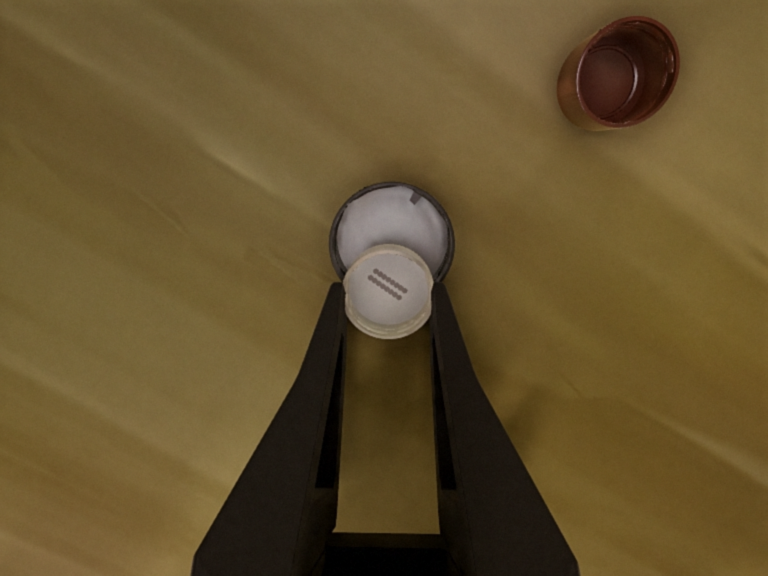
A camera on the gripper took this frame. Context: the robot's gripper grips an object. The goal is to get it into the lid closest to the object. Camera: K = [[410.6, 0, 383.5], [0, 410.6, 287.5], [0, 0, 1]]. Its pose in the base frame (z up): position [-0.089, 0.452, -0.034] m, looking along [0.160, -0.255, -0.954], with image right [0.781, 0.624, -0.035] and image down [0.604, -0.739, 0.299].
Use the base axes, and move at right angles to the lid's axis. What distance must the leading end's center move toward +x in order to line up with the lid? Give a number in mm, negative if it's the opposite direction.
-8
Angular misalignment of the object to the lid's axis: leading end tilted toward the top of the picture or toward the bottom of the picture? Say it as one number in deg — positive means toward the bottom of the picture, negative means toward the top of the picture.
0
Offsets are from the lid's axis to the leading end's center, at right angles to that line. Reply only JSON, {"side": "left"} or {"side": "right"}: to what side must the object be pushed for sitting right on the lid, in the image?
{"side": "right"}
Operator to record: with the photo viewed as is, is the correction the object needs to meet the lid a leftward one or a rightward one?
Rightward
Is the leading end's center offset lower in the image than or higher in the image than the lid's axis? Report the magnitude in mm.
13 mm lower
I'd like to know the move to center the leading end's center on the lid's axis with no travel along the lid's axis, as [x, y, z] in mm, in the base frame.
[-7.7, 10.9, 0.0]
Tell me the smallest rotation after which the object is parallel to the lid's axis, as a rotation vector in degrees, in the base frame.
[0, 0, 0]
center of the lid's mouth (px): (391, 246)
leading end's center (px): (388, 286)
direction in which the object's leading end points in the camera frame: [0.03, -0.30, 0.95]
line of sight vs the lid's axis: 12 deg
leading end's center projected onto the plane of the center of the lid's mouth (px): (388, 284)
